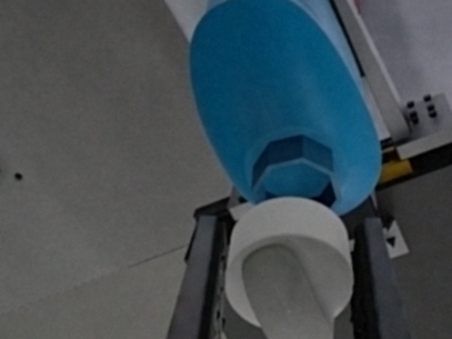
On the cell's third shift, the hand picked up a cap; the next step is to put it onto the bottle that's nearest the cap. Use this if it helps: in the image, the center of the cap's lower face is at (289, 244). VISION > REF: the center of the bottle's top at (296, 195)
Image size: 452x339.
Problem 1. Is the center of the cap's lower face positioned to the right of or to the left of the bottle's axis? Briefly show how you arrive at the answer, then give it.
Leading end at (289, 244), bottle at (296, 195)
Gap along the axis ≈ 19.3 mm
Pushed straight on, it lands at (289, 200)
Its miss has a component of 7.3 px to the left
Scale that way ≈ 3.42 px/mm
Offset = 7.3 / 3.42 = 2.1 mm
Answer: Left
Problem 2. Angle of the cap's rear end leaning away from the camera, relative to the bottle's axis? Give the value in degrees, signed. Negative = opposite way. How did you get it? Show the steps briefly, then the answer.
Leading end at (289, 244)
20 mm back along its center line: (289, 298)
If it were straight, that would be at (289, 299)
The difference has a component of 0.3 px nearer to the camera
At about 3.0 px/mm, that's 0.3 / 3.0 = 0.1 mm
Its rear end leans asin(0.1 / 20) = 0° that way
Answer: 0
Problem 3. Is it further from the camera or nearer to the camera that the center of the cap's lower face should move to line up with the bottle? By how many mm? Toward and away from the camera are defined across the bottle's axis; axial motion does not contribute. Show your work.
Leading end at (289, 244), bottle at (296, 195)
Gap along the axis ≈ 19.3 mm
Pushed straight on, it lands at (289, 200)
Its miss has a component of 4.6 px further from the camera
Scale that way ≈ 2.75 px/mm
Offset = 4.6 / 2.75 = 1.7 mm
Answer: 1.7 mm nearer
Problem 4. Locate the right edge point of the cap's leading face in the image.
(347, 243)
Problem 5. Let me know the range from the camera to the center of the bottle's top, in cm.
21.1 cm
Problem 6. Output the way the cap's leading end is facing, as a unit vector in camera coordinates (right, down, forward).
[-0.04, -0.48, 0.88]
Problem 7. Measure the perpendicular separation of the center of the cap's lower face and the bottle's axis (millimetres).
2.7
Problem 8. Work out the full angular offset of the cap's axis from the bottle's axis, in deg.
0
